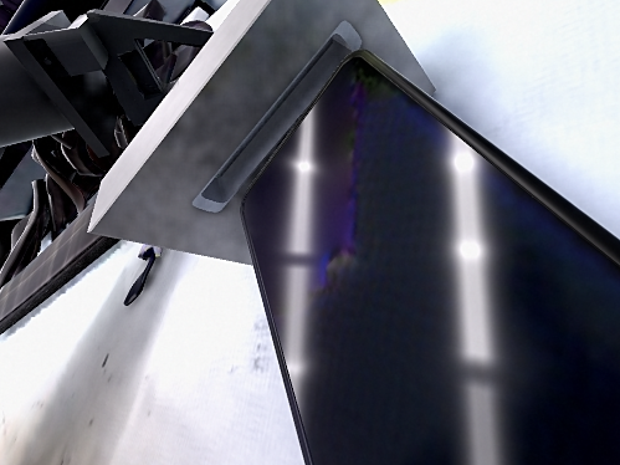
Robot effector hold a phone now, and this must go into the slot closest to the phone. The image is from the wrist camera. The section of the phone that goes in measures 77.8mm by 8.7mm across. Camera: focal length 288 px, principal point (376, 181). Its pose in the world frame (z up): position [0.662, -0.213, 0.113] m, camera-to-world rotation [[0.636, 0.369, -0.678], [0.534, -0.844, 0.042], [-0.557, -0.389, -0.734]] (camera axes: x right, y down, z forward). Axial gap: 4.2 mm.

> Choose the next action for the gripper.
Tilt the phone's back end 4.0 deg nearer to the camera, pivoting on its leading end. Turn it 6.0 deg clockwise, as seen from its back end. Move the phone 0.59 cm to the left and 0.50 cm nearer to the camera. Then push it straight in.

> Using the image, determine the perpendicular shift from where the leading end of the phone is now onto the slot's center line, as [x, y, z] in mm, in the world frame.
[-0.9, -3.3, 6.9]

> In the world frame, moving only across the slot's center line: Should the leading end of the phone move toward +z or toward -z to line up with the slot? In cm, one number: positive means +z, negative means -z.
0.69

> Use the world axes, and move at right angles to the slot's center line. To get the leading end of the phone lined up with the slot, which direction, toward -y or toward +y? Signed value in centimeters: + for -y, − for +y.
0.33

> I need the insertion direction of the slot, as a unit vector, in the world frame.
[-0.97, 0.25, 0.00]
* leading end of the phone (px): (298, 132)
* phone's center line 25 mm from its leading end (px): (322, 172)
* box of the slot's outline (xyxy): [201, 35, 351, 202]
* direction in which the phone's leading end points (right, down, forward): [-0.47, -0.63, 0.62]
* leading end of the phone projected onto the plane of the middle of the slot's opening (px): (295, 127)
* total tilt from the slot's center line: 4.3 deg
